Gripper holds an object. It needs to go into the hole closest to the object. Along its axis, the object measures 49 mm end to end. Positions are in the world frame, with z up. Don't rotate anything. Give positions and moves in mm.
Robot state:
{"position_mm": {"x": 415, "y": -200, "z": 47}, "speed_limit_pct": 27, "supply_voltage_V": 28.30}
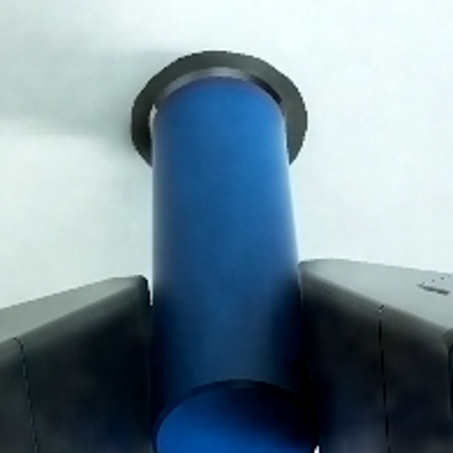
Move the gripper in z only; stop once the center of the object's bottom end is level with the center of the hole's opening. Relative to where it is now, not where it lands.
{"x": 0, "y": 0, "z": -3}
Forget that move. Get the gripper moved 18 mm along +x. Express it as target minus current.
{"x": 18, "y": 0, "z": 0}
